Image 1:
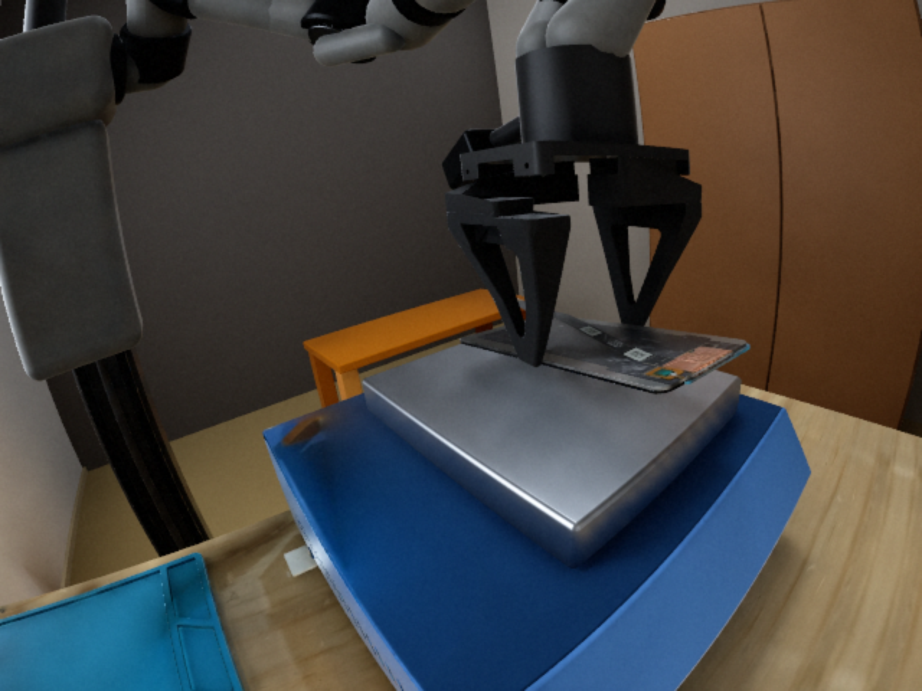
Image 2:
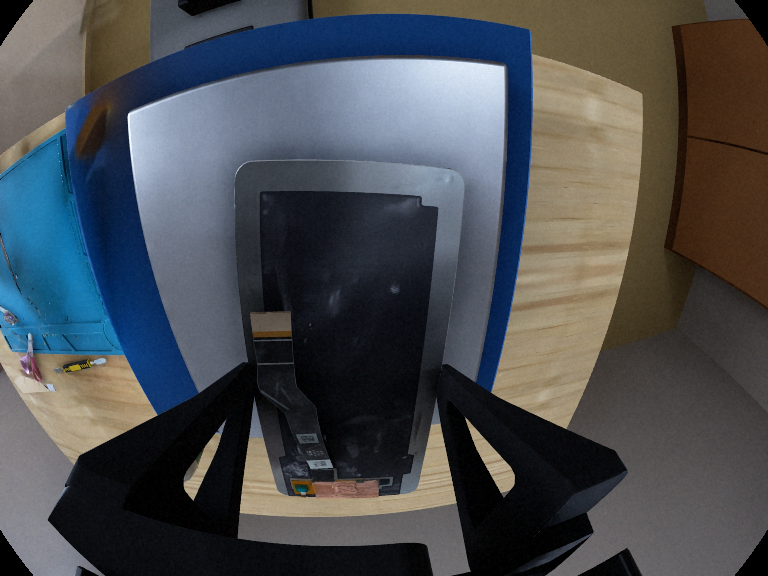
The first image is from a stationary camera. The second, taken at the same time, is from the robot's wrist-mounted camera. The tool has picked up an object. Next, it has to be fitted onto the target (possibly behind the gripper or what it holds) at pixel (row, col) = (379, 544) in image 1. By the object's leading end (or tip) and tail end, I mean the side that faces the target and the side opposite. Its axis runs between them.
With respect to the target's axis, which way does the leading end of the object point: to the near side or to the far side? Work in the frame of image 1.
near side

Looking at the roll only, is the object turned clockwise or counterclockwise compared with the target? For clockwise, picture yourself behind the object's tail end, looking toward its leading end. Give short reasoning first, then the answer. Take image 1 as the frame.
Across its leading end, its midline runs from [533, 362] to [632, 328]
Matched to the target, that would run from [537, 363] to [627, 328]
So it's rolled about 5° clockwise
So: clockwise

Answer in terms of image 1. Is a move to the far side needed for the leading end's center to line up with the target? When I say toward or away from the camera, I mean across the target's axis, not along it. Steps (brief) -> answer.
Image 1: leading end at [587, 344], target at [544, 379]
Image 2: leading end at [346, 380], target at [317, 298]
Let g be the gap along the axis, d the offset away from image 1's camera, and s the offset to the right in image 1
s ≈ 24.4 mm
In image 1 it looks 17.6 mm out along the axis: 0.91 g + 0.42 d - 0.02 s = 17.6
In image 2 it looks 29.2 mm out along the axis: 0.47 g - 0.76 d + 0.44 s = 29.2
Solving: g = 24.2 mm, d = -9.3 mm
So: yes

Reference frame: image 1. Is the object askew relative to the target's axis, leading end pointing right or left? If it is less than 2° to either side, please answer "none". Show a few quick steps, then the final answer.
Leading end at [587, 344]
20 mm back along its center line: [584, 307]
If it were straight, that would be at [586, 307]
The difference has a component of 2.6 px left
At about 1.9 px/mm, that's 2.6 / 1.9 = 1.4 mm
Its tail end leans asin(1.4 / 20) = 4° that way, so its leading end points right
So: right
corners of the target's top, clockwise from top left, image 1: [357, 376], [530, 317], [751, 378], [574, 528]
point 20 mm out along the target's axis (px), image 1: [543, 347]
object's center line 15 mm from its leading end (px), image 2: [347, 405]
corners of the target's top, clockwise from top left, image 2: [124, 99], [509, 64], [466, 426], [220, 437]
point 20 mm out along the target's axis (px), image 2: [312, 324]
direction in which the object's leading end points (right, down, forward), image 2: [-0.12, -0.32, 0.94]
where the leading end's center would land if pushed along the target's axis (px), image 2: [346, 344]
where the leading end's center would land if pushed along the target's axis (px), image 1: [587, 385]

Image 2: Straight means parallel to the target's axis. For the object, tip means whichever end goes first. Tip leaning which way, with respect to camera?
Away from the camera.

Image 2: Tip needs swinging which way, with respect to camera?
Toward the camera.

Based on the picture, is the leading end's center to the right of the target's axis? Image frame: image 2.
yes

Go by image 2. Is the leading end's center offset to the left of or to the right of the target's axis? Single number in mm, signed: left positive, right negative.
-14.2

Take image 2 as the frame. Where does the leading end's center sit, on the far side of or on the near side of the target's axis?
far side
